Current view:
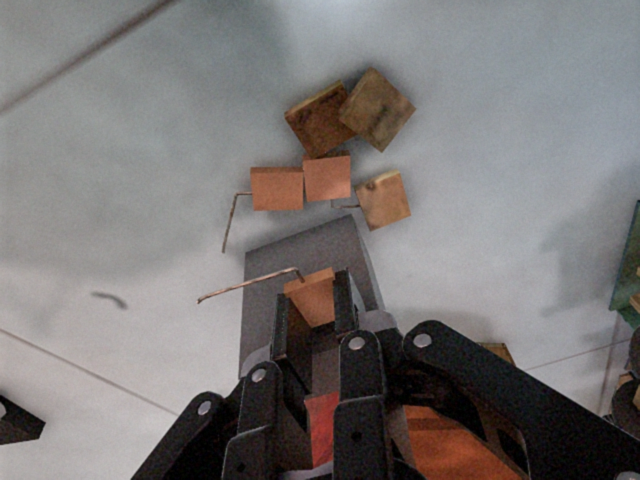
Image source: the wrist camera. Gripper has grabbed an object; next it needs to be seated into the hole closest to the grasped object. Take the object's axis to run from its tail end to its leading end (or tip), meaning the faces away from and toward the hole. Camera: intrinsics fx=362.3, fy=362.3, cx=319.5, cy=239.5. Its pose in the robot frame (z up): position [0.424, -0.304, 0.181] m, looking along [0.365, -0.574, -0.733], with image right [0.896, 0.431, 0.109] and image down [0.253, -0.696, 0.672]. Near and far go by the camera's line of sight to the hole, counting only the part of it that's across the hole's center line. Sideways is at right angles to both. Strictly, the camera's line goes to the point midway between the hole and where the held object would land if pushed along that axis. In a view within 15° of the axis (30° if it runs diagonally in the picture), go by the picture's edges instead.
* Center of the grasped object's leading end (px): [330, 316]
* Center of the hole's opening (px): [334, 323]
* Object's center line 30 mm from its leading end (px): [302, 271]
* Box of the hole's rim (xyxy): [307, 307, 363, 340]
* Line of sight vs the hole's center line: 36.4°
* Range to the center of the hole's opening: 16.3 cm
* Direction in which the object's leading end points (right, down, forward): [0.38, 0.71, 0.59]
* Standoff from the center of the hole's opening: 3.4 mm
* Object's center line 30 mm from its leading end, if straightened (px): [304, 275]
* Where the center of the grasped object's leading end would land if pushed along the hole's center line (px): [333, 320]
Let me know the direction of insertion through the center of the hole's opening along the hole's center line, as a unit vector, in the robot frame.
[0.73, -0.69, 0.00]
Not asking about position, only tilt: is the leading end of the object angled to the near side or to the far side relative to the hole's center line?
Near side
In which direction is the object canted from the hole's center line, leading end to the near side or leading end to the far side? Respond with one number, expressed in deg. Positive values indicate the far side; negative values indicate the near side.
-4.9
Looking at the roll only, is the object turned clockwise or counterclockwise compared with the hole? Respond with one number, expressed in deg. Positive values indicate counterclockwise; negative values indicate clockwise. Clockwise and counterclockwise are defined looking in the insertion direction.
-0.5
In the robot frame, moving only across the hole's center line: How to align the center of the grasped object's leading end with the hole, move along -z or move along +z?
+z
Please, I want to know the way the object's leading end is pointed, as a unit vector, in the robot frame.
[0.74, -0.67, 0.08]
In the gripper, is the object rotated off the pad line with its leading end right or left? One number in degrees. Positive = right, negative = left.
0.2
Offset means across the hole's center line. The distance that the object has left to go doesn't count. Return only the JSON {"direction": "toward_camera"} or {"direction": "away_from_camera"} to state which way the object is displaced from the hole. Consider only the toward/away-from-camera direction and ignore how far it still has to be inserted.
{"direction": "away_from_camera"}
